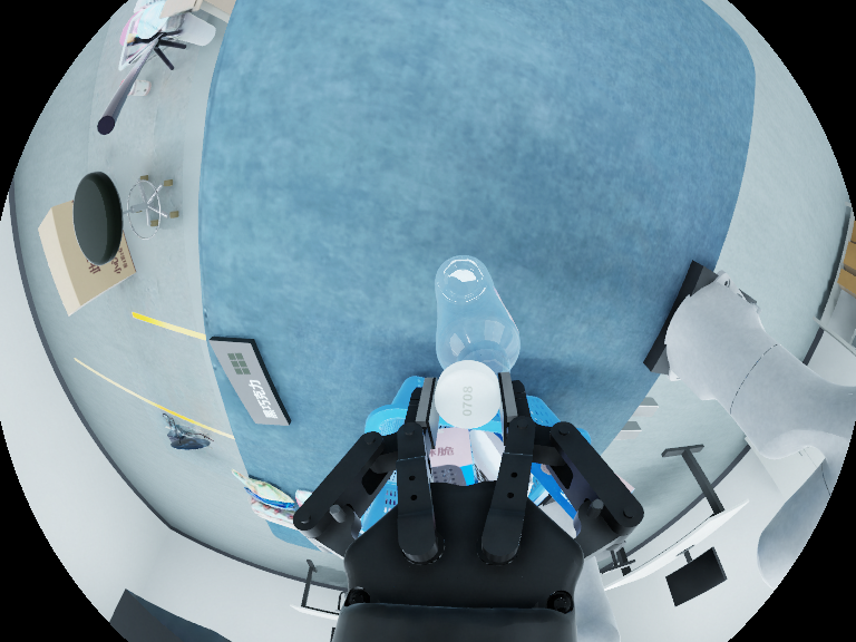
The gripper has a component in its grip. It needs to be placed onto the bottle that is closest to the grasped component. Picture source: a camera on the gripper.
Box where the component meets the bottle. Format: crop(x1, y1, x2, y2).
crop(410, 330, 540, 460)
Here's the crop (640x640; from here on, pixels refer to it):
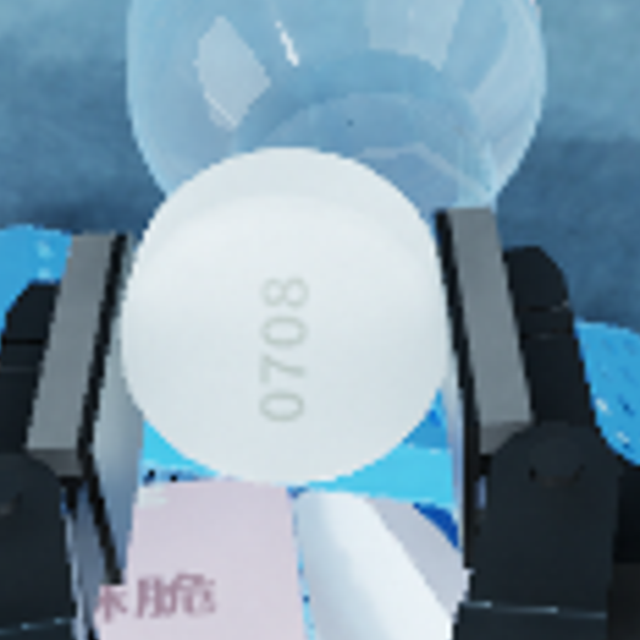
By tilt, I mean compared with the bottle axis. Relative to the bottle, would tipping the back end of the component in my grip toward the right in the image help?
Yes
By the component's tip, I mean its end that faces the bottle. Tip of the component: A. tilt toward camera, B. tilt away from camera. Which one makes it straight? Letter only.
A
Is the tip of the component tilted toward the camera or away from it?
away
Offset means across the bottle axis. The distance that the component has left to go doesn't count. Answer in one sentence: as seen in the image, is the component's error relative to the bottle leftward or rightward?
Its error is leftward.
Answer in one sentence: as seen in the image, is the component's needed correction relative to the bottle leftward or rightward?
Its needed correction is rightward.
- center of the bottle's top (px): (374, 242)
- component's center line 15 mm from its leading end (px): (284, 344)
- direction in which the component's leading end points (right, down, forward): [0.14, -0.21, 0.97]
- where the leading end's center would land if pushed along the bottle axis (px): (281, 247)
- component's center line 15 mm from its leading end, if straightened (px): (299, 374)
